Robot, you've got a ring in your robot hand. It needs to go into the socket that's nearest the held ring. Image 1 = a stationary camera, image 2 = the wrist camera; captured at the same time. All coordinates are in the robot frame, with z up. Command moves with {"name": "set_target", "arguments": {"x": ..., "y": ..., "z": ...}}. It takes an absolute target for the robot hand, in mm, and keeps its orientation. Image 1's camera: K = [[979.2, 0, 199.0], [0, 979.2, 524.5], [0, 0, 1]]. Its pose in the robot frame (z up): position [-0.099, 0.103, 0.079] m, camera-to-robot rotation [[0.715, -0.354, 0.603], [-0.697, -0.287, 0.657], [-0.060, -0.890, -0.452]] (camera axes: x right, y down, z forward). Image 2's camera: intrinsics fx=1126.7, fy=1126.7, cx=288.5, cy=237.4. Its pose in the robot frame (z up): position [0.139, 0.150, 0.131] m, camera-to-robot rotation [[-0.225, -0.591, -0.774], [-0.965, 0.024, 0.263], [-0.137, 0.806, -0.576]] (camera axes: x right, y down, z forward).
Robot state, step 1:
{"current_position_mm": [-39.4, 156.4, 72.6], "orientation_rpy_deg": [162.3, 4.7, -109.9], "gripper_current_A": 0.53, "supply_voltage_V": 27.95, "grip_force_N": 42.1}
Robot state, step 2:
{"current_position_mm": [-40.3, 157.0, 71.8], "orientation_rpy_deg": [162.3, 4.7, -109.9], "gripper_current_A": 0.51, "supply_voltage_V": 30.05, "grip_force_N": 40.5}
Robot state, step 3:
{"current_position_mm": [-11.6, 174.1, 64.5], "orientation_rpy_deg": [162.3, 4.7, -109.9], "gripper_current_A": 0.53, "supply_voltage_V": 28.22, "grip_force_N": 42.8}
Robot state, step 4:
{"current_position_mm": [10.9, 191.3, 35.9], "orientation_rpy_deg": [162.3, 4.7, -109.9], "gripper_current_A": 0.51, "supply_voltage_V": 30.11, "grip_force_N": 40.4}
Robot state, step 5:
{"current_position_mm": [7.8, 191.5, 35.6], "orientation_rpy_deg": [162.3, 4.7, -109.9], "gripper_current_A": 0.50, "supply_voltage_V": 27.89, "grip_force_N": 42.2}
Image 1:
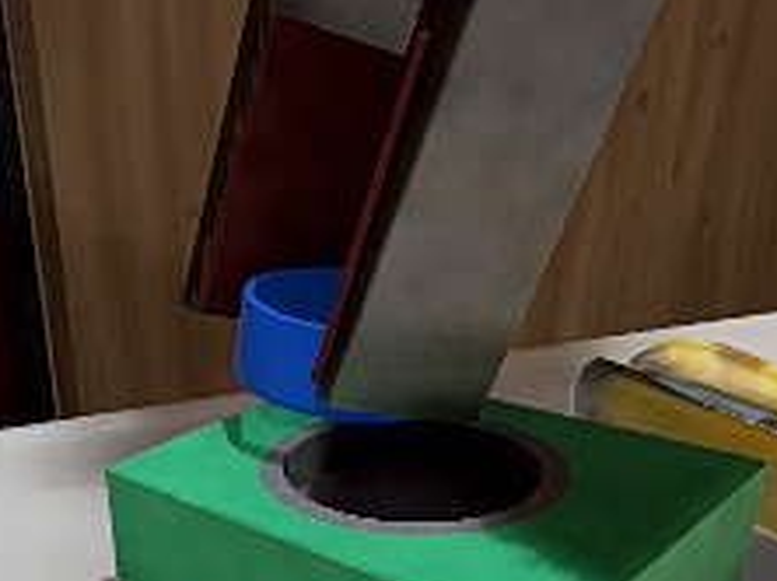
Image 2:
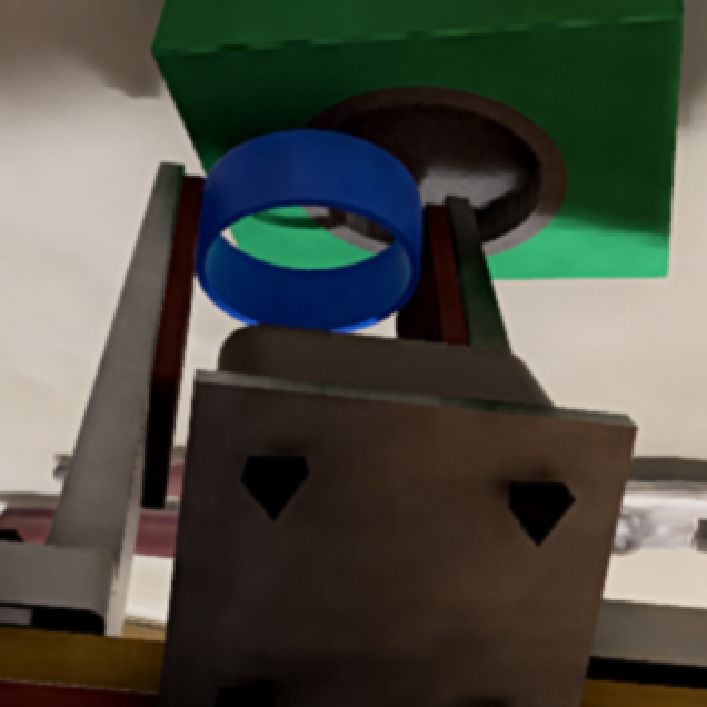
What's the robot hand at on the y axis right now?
191.5

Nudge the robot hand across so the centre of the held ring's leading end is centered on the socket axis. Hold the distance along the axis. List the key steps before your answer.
Now at [7.8, 191.5, 35.6]
Move by [-5.3, -15.8, 0.0]
x: 7.8 - 5.3 = 2.5
y: 191.5 - 15.8 = 175.7
z: 35.6 + 0.0 = 35.6
Answer: {"name": "set_target", "arguments": {"x": 2.5, "y": 175.7, "z": 35.6}}
